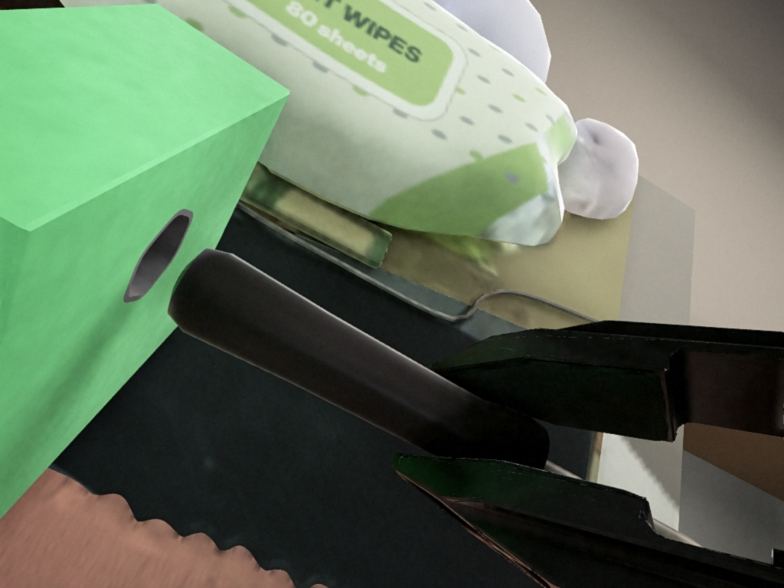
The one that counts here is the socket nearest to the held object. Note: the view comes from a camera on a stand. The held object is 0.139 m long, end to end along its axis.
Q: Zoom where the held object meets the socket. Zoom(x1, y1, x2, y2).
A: zoom(100, 130, 520, 550)
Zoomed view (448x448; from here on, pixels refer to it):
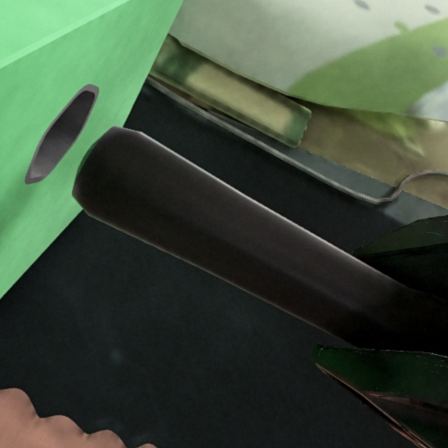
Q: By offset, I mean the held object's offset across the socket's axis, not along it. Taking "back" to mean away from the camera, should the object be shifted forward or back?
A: back
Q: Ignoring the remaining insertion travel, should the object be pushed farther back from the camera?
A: Yes.
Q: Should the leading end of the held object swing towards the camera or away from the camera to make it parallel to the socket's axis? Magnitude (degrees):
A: Towards, 1°
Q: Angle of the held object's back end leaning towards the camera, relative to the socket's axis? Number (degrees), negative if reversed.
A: 1
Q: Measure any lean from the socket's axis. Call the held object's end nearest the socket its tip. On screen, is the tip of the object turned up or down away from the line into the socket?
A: down
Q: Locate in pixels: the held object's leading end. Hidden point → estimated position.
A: [88, 157]
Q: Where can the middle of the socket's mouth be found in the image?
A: [63, 134]
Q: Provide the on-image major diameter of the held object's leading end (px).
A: 83 px
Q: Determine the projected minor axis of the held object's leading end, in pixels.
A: 18 px
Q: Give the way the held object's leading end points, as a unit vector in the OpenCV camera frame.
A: [-0.86, -0.49, -0.13]
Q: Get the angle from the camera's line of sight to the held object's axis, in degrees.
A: 78°
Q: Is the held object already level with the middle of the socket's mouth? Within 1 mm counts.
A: No
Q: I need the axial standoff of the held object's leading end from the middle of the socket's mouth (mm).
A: 6.6 mm
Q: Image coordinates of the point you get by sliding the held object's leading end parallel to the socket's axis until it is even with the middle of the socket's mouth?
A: [57, 139]
